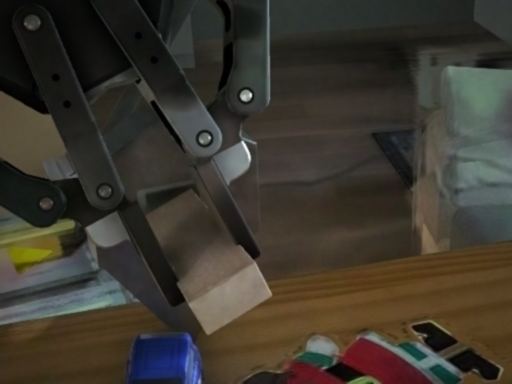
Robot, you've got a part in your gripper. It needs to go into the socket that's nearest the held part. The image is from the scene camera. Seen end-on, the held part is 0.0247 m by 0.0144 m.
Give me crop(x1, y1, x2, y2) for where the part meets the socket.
crop(60, 140, 300, 380)
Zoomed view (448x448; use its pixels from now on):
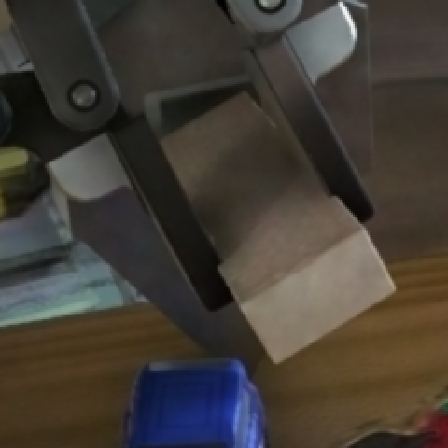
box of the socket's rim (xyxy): [158, 75, 282, 168]
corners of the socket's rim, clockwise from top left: (158, 100), (277, 75), (282, 143), (166, 168)
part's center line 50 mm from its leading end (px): (276, 238)
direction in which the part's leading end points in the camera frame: [-0.34, -0.32, 0.88]
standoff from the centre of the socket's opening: 8.6 mm
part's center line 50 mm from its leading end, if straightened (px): (287, 254)
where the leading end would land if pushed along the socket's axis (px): (197, 129)

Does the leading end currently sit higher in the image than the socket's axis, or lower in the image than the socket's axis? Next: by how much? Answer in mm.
lower, 0.7 mm

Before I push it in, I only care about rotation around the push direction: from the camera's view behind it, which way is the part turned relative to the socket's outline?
Counterclockwise

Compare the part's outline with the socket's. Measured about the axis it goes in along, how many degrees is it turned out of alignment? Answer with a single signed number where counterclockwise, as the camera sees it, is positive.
+21 degrees

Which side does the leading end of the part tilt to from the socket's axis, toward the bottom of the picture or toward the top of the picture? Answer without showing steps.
down

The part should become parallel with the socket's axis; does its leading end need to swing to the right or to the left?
left

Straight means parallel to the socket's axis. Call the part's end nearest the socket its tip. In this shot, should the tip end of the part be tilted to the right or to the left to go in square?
It should be tilted to the left.
